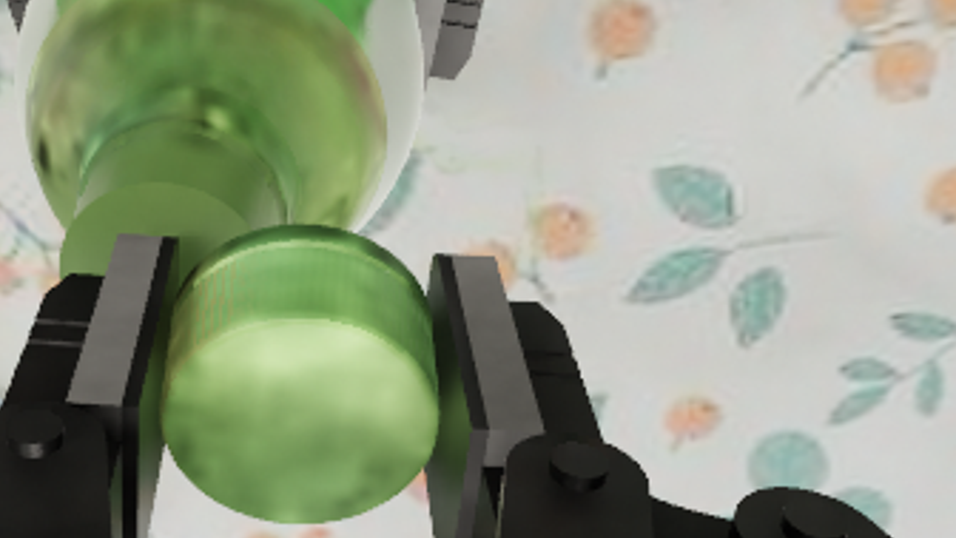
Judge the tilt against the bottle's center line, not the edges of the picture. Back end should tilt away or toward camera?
toward
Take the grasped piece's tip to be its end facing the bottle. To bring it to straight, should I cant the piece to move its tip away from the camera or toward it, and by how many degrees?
Tip away from the camera, 3°
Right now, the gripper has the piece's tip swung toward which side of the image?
Left
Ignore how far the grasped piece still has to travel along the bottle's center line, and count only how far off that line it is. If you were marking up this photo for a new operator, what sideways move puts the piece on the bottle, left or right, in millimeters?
Left, 17 mm
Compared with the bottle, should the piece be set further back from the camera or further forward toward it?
Further forward
